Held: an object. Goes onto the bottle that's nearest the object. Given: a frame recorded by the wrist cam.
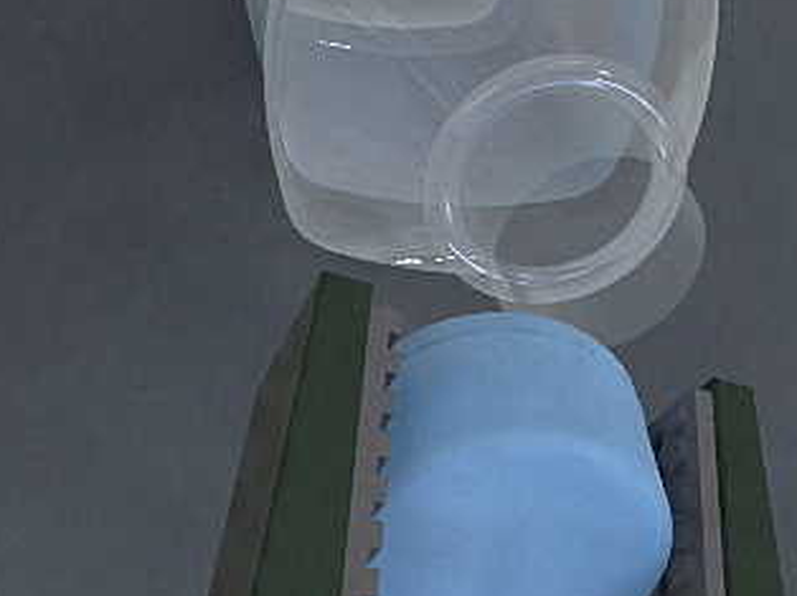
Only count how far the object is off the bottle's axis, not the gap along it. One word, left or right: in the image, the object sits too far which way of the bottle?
left
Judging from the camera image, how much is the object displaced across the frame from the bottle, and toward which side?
19 mm toward the left
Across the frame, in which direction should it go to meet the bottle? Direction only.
right
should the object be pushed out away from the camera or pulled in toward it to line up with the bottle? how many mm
pulled in toward the camera, 2 mm
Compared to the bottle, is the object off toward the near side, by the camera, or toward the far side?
Toward the far side, 2 mm.
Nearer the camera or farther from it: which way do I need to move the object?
Nearer the camera.
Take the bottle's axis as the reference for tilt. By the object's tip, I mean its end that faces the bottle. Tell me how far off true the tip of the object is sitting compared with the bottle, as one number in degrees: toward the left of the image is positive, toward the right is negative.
-7°
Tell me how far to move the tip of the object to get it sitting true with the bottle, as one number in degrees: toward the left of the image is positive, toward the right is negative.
7°
